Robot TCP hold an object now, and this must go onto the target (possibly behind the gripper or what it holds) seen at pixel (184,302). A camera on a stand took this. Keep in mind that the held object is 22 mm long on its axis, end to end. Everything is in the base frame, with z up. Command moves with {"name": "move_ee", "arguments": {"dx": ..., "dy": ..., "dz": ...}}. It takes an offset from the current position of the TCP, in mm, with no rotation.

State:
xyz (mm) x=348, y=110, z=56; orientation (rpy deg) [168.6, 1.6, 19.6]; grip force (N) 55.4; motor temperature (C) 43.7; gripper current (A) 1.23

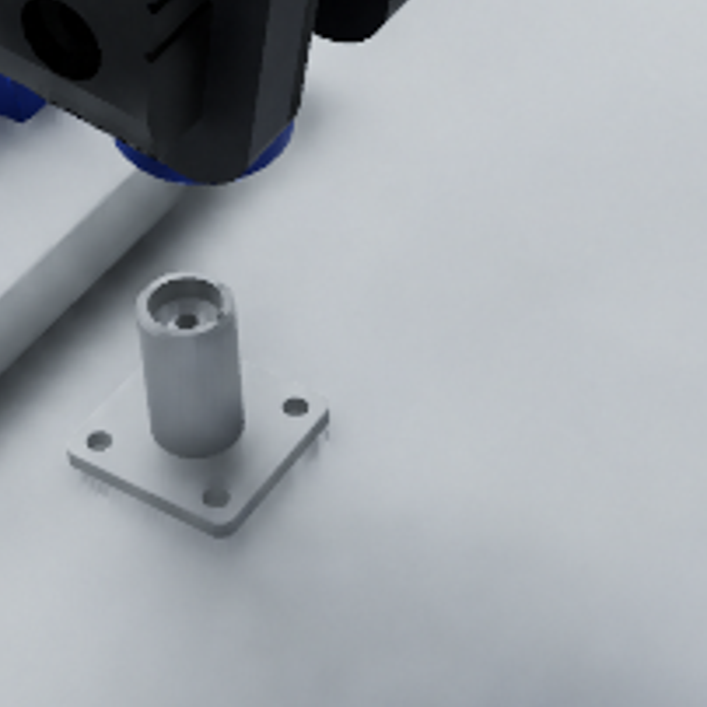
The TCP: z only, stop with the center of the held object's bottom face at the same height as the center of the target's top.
{"name": "move_ee", "arguments": {"dx": 0, "dy": 0, "dz": -13}}

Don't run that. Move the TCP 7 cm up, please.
{"name": "move_ee", "arguments": {"dx": 0, "dy": 0, "dz": 70}}
